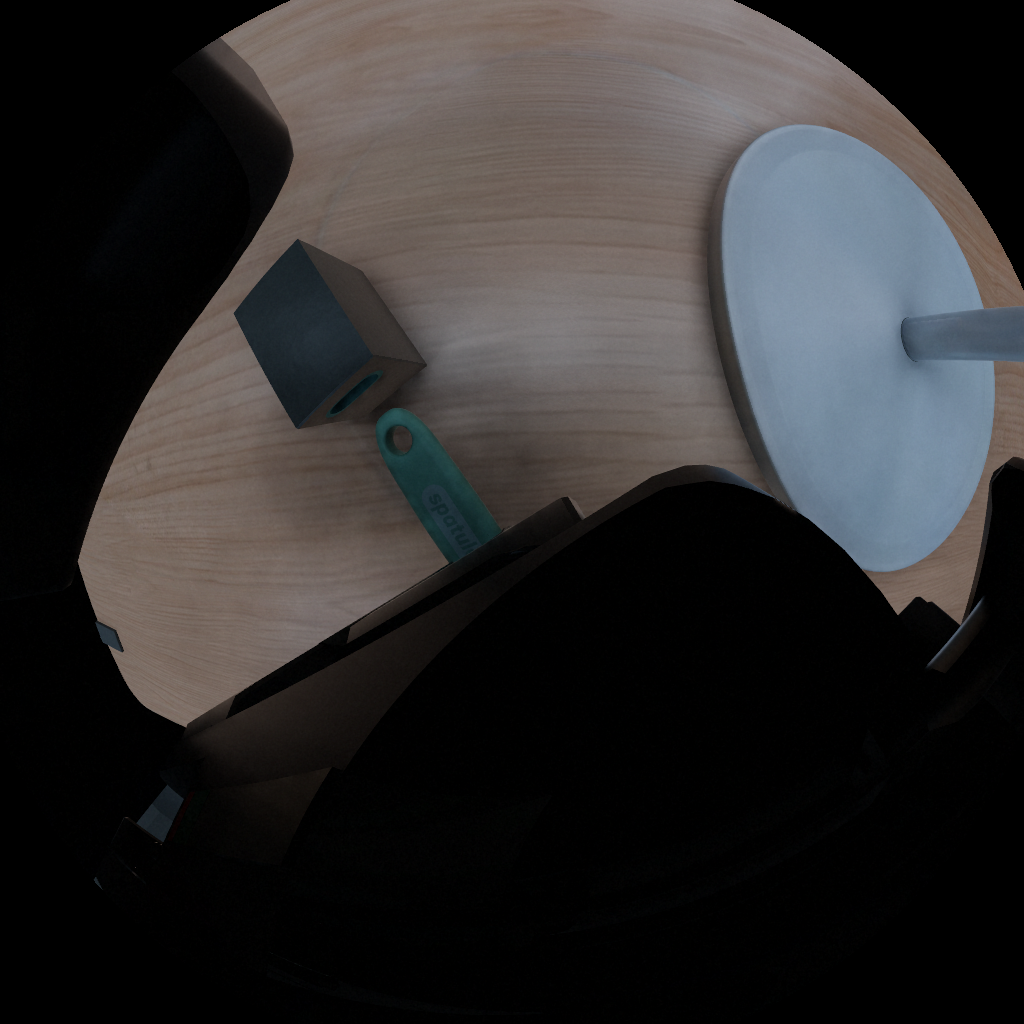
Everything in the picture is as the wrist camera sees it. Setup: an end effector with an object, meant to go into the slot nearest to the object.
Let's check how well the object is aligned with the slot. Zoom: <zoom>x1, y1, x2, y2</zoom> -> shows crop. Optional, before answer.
<zoom>240, 320, 510, 590</zoom>
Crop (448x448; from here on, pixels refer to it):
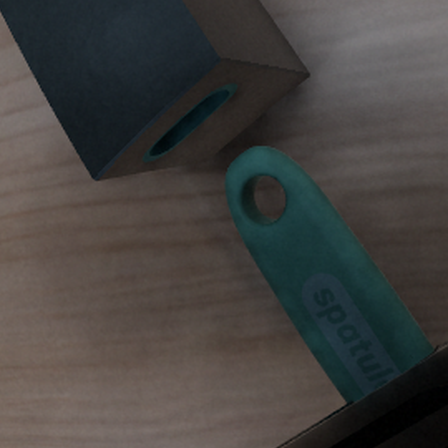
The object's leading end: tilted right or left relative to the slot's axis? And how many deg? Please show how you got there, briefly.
Leading end at (241, 154)
30 mm back along its center line: (346, 312)
If it were straight, that would be at (348, 311)
The difference has a component of 2.1 px left
At about 6.39 px/mm, that's 2.1 / 6.39 = 0.3 mm
Its back end leans asin(0.3 / 30) = 1° that way, so its leading end points right
=> 1 deg right
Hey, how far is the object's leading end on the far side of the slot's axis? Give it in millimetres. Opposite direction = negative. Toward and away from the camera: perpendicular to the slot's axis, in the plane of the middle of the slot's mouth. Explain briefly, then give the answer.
Leading end at (241, 154), slot at (188, 123)
Gap along the axis ≈ 10.7 mm
Pushed straight in, it lands at (206, 101)
Its miss has a component of 8.1 px towards the camera
Scale that way ≈ 1.85 px/mm
Offset = 8.1 / 1.85 = 4.4 mm
=> -4.4
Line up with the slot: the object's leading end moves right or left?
left
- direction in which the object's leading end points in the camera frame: [-0.54, -0.82, -0.18]
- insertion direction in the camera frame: [-0.55, -0.81, -0.18]
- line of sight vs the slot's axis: 72 deg
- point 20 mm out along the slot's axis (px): (253, 221)
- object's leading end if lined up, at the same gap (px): (222, 174)
